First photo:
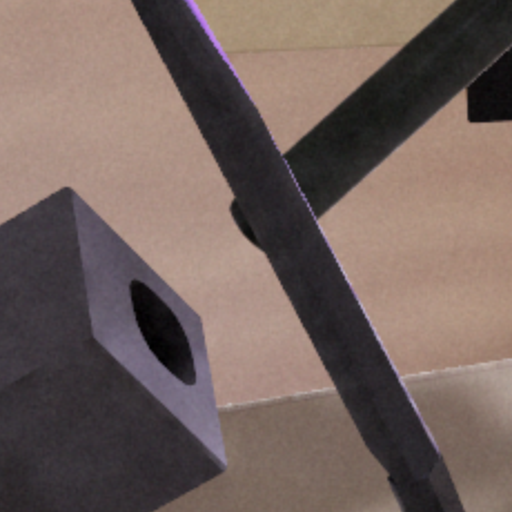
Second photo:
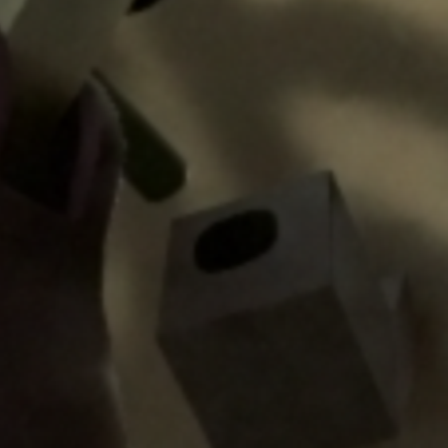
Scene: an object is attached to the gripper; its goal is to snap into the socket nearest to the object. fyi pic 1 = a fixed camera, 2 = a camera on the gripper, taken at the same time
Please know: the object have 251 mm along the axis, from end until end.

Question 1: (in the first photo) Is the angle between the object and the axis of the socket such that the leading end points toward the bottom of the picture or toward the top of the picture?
down
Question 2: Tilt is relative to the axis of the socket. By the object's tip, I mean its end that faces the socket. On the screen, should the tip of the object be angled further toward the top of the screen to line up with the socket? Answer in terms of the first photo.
Yes
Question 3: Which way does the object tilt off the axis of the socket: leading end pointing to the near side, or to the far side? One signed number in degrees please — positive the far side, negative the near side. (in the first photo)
-9.0
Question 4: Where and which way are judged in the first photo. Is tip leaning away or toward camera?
toward
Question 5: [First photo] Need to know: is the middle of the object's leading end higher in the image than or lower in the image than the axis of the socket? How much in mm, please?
higher, 5 mm
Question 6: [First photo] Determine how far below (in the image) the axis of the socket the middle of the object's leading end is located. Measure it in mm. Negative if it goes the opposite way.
-5
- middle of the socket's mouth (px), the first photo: (163, 332)
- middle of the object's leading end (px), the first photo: (247, 235)
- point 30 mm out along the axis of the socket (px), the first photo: (377, 209)
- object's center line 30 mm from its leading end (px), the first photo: (439, 62)
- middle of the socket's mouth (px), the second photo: (236, 240)
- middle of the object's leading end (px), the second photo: (170, 186)
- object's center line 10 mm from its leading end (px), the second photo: (128, 142)
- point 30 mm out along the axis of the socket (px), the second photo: (161, 81)
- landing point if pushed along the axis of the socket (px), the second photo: (206, 259)
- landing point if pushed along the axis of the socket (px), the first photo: (145, 293)
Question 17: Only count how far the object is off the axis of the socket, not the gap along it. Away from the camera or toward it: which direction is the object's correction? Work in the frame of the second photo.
Away from the camera.
